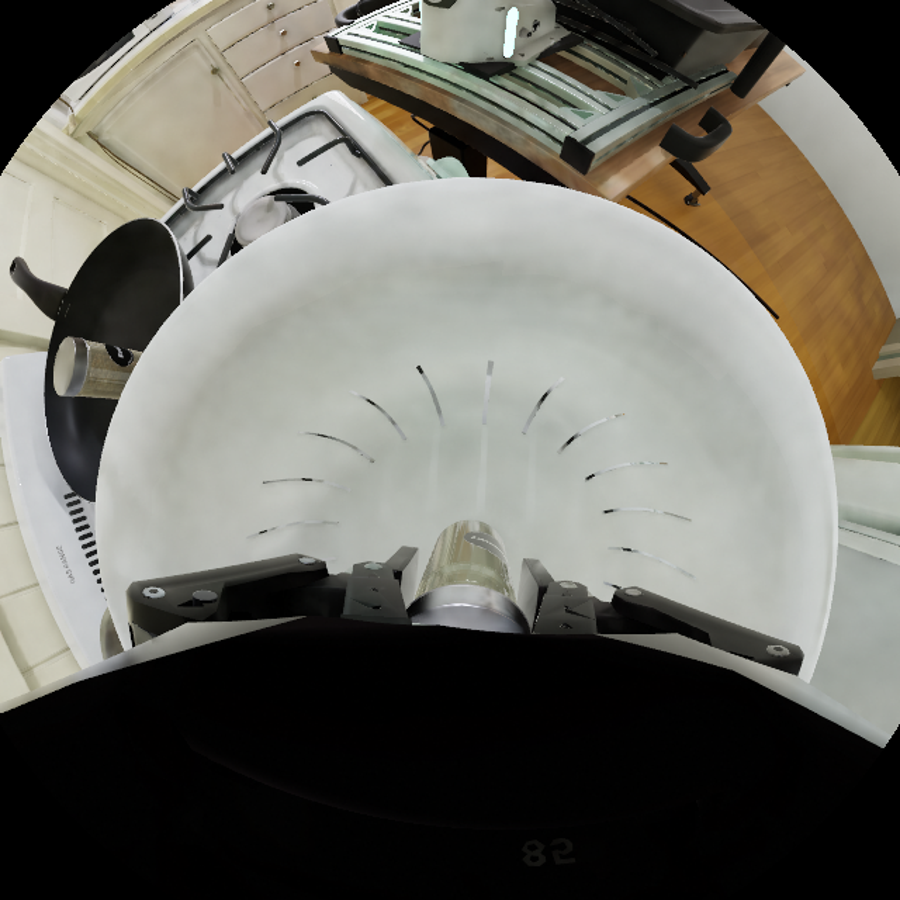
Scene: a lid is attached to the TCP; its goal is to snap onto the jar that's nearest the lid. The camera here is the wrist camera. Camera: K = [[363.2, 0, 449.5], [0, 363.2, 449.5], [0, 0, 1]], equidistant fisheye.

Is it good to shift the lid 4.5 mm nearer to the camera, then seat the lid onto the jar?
Not yet. That move goes the wrong way. Move the lid 4.5 mm further from the camera. Then guide it straight on.
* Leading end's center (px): [463, 642]
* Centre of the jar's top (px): [463, 625]
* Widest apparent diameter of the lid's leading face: 135 px
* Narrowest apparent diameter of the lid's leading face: 108 px
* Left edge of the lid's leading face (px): [395, 636]
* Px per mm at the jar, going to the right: 2.6
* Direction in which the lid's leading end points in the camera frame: [0.06, -0.06, 1.00]
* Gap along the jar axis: 19.1 mm
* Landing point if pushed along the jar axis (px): [465, 615]
